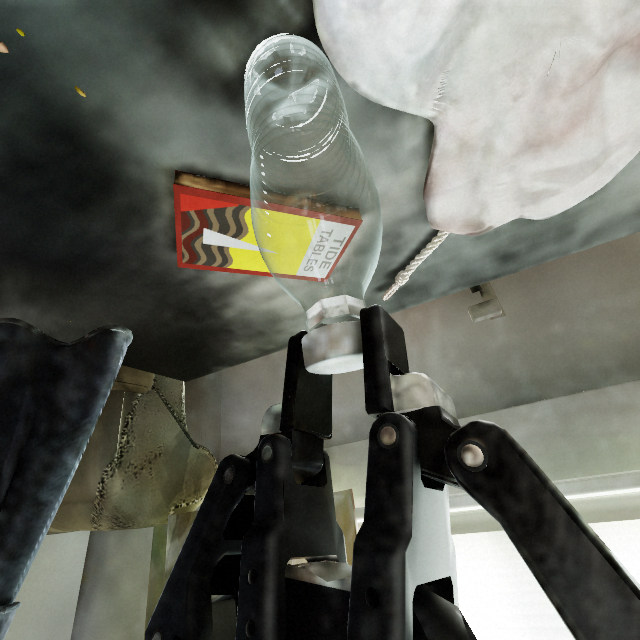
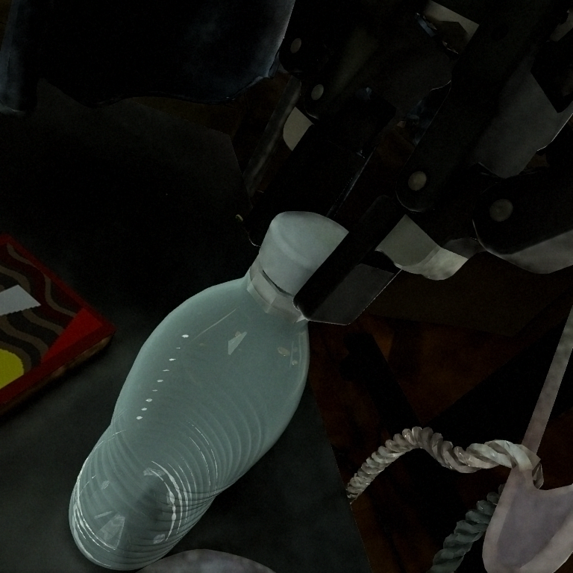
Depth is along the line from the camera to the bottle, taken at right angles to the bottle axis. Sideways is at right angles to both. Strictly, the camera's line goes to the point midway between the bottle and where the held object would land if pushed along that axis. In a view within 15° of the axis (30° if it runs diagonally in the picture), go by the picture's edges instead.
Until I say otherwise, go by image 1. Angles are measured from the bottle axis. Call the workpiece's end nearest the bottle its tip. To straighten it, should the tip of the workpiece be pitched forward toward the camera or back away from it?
The tip should be pitched back away from the camera.
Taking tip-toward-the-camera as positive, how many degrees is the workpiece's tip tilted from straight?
6.9 degrees
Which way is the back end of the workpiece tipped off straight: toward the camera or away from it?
The back end is tipped away from the camera.
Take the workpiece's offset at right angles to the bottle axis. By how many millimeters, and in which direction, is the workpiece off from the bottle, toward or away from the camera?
2.0 mm toward the camera
